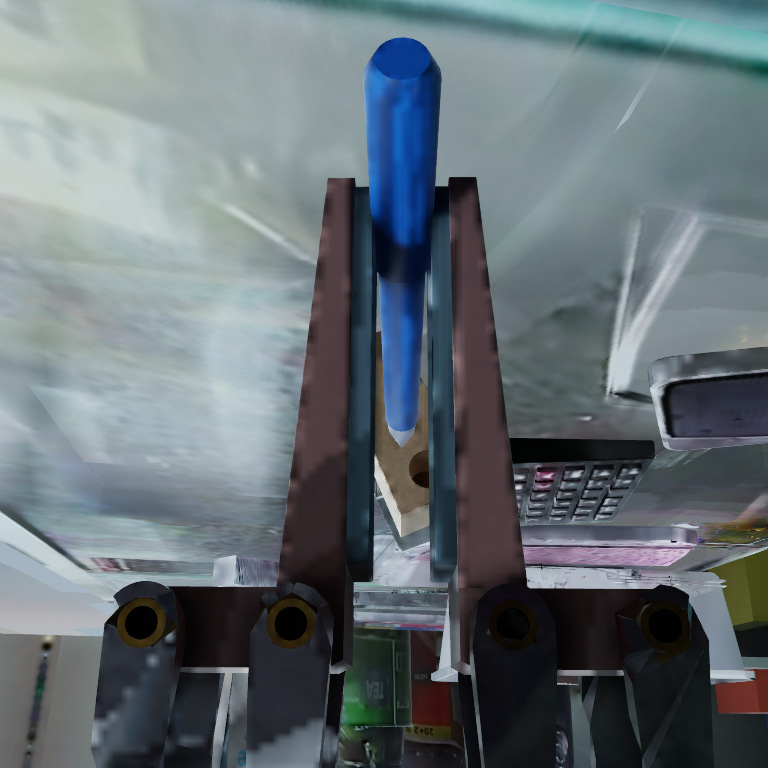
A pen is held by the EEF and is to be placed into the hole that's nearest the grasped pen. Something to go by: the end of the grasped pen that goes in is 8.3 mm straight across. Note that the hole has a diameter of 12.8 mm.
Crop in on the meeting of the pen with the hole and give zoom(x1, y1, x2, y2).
zoom(300, 350, 490, 540)
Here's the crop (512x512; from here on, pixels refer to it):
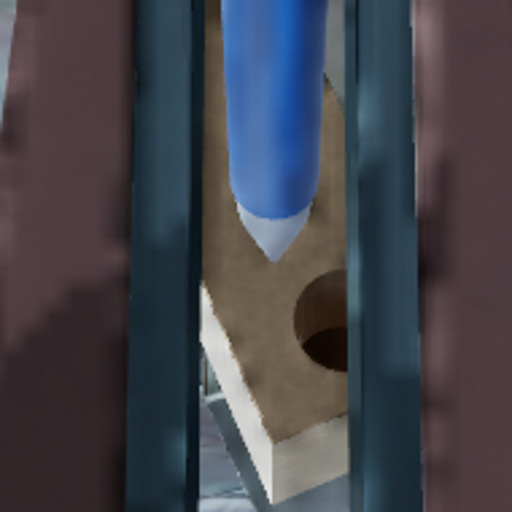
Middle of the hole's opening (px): (346,320)
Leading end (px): (274,258)
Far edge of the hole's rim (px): (349,268)
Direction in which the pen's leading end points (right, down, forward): [0.02, 0.41, 0.91]
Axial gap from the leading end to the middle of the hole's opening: 38.9 mm
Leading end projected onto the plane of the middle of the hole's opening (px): (274,359)
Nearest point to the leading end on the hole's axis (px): (357,213)
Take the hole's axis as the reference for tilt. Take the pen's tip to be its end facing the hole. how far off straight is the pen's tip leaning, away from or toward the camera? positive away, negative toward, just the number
-2°
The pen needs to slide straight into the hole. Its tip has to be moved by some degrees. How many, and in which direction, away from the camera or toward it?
2 degrees, away from the camera.
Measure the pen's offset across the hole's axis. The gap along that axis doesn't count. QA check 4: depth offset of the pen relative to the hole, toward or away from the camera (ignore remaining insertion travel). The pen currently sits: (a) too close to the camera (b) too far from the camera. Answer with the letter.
a
